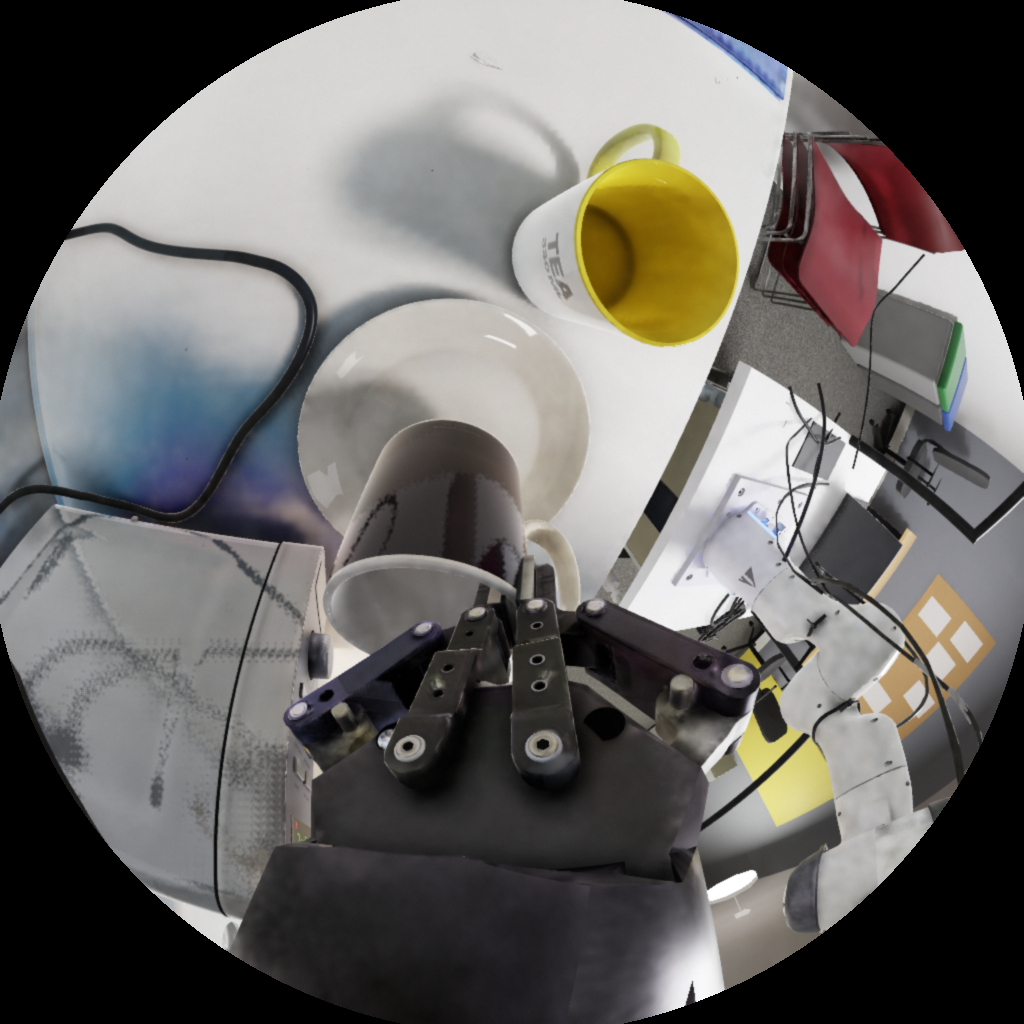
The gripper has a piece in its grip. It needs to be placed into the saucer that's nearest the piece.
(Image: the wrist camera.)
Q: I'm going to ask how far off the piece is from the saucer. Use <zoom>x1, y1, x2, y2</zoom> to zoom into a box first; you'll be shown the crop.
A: <zoom>170, 130, 760, 720</zoom>
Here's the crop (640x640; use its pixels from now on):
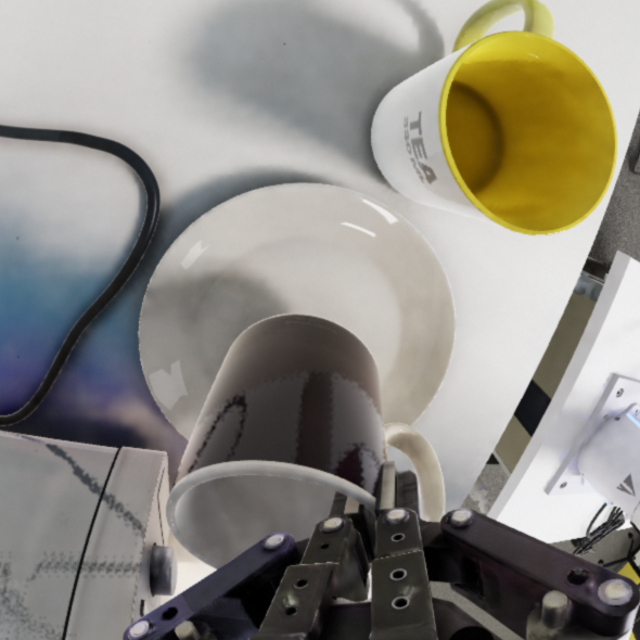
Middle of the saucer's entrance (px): (301,353)
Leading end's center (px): (301,380)
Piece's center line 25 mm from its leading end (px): (295,409)
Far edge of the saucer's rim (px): (322,471)
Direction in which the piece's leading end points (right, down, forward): [-0.03, -0.66, 0.75]
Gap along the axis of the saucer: 11.9 mm
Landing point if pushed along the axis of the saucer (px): (299,370)

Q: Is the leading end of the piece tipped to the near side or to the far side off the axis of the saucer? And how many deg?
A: 6° to the near side

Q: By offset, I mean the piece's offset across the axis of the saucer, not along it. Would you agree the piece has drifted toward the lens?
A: No

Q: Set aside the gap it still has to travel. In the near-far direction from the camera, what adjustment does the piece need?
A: Move it nearer the camera.

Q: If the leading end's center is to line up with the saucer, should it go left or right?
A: Right

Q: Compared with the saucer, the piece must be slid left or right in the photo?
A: Right
